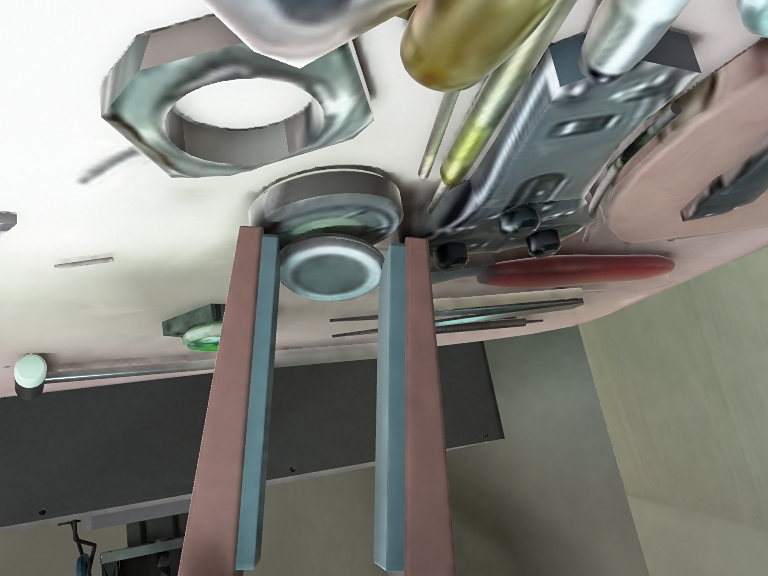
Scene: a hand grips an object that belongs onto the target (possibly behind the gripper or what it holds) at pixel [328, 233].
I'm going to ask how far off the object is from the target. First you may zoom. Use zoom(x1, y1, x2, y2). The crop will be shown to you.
zoom(160, 80, 460, 380)
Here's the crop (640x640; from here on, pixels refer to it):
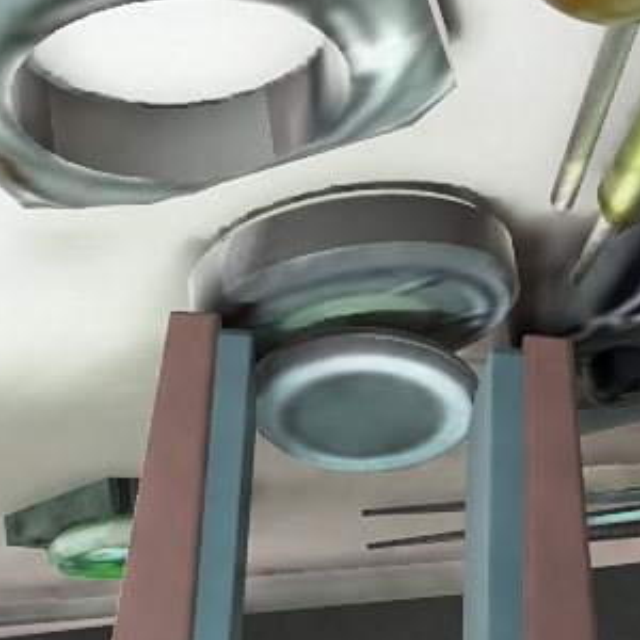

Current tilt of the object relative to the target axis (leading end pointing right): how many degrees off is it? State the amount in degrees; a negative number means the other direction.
9

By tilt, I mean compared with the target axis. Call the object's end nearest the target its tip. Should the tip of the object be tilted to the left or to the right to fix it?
The tip should be tilted to the left.

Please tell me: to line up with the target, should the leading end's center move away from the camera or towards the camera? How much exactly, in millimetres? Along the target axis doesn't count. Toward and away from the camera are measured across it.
towards, 6.6 mm

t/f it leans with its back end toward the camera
true

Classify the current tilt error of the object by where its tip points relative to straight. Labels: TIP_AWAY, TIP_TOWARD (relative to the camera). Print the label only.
TIP_AWAY

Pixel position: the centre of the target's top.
(359, 327)

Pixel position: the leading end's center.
(365, 391)

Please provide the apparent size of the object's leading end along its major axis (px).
234 px

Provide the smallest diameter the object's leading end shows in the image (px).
131 px

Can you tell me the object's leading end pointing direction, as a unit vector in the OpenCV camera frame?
[-0.02, -0.84, 0.54]

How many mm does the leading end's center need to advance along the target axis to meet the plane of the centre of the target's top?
4.6 mm

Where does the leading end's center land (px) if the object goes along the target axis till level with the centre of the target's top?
(358, 350)
